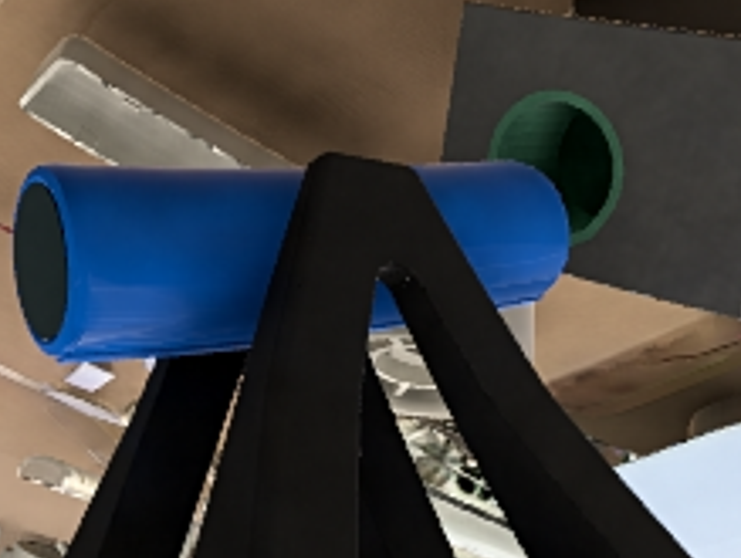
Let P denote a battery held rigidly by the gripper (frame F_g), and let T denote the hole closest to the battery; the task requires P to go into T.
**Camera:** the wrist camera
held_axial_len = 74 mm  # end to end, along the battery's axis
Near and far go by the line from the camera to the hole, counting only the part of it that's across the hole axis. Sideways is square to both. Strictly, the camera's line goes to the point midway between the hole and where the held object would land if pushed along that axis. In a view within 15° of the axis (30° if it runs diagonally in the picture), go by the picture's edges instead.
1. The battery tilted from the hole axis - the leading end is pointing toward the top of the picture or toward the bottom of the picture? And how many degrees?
Down, 2 deg
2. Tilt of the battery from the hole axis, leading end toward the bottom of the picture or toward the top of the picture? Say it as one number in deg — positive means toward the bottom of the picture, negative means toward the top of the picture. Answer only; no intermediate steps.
+2
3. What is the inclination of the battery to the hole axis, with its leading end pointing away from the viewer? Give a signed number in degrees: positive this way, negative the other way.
-11
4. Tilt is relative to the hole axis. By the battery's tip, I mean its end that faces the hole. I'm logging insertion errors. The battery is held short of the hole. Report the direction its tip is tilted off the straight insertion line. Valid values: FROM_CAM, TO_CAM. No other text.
TO_CAM
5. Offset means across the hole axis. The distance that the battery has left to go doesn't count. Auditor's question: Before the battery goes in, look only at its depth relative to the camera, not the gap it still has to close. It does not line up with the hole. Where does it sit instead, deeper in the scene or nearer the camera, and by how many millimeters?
Nearer the camera, 4.9 mm
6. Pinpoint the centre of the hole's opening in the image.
(553, 169)
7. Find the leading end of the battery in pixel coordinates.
(519, 232)
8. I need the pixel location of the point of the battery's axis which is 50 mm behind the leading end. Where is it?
(227, 259)
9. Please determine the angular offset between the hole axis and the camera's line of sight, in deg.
31 deg
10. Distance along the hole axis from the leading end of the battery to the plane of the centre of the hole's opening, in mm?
20.5 mm
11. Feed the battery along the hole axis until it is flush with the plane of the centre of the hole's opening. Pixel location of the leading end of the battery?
(586, 219)
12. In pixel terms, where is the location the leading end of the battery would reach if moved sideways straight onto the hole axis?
(484, 176)
